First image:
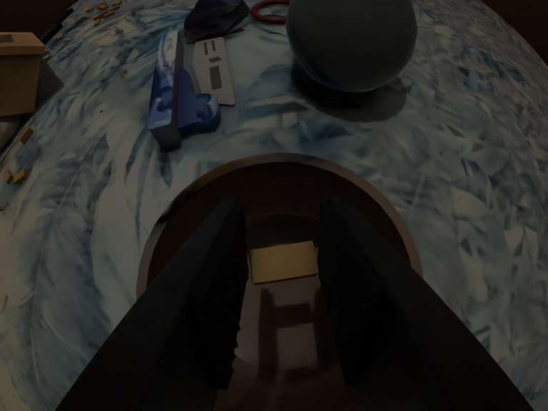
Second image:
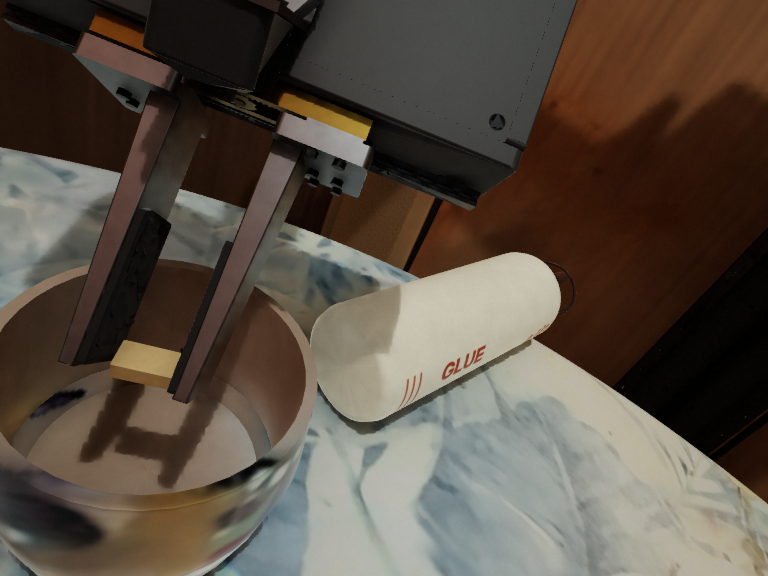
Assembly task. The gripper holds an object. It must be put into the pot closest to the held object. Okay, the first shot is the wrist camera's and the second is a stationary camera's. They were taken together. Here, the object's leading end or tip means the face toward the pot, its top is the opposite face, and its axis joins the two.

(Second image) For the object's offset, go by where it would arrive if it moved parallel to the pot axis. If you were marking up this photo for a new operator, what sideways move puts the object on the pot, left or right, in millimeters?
Right, 3.7 mm
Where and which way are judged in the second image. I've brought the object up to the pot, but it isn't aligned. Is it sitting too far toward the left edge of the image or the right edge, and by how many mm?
The left edge, 3.7 mm
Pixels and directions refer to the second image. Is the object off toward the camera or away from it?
toward
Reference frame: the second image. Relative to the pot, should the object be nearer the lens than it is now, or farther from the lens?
Farther
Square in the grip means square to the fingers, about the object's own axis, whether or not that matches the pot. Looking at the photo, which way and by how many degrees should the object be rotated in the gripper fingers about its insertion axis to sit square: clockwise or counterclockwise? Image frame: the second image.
clockwise, 8°
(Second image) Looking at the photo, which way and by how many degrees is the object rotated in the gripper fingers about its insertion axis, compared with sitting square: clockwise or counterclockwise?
counterclockwise, 8°
